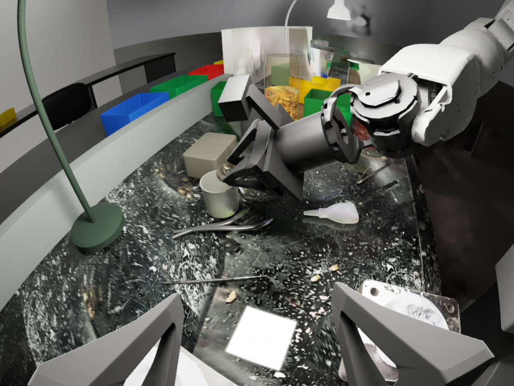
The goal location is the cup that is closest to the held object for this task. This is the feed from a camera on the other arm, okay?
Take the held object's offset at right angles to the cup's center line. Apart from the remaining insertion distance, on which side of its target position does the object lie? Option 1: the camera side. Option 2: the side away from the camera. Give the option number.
1
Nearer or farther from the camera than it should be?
nearer
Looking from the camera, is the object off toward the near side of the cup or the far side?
Near side
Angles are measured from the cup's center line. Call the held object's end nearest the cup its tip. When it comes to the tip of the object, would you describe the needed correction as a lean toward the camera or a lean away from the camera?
Toward
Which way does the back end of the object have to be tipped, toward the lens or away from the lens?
Away from the lens
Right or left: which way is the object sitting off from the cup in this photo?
right
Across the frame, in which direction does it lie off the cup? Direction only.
right
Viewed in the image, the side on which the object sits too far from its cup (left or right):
Right
